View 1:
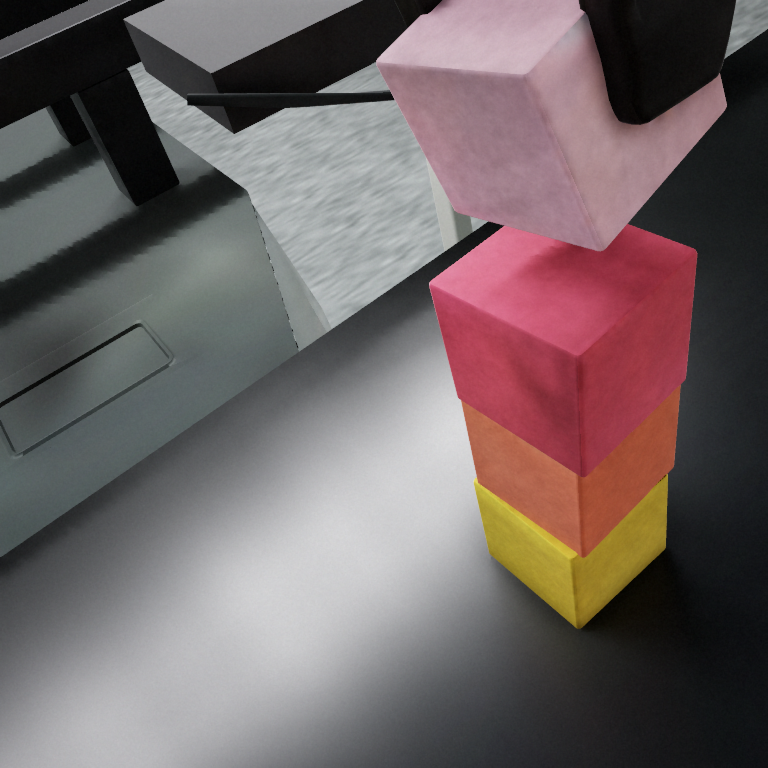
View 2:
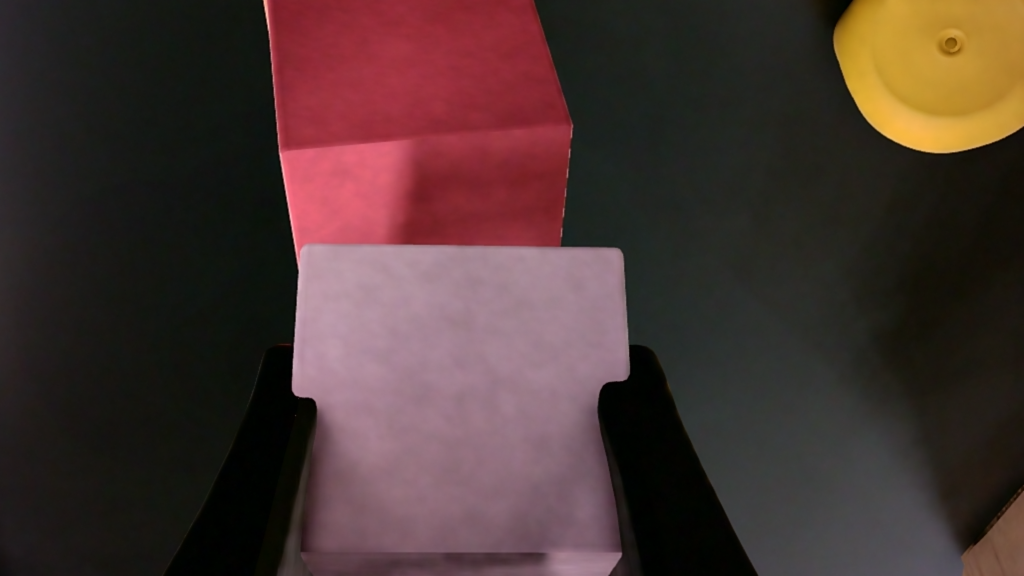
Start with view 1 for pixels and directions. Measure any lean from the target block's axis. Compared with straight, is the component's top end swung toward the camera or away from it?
The top end is swung toward the camera.
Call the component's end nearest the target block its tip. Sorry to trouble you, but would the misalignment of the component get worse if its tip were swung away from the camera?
Yes
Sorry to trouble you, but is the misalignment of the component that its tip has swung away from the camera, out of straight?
Yes
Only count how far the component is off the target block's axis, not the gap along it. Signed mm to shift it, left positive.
5.4 mm
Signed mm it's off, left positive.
-5.4 mm
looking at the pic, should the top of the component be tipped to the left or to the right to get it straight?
right
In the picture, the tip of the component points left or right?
right
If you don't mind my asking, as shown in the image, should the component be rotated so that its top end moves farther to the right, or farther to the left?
Its top end should move 15° farther to the right.
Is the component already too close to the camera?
No
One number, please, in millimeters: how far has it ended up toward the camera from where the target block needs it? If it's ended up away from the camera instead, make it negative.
-4.7 mm
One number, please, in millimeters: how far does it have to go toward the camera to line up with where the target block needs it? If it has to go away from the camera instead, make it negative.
+4.7 mm
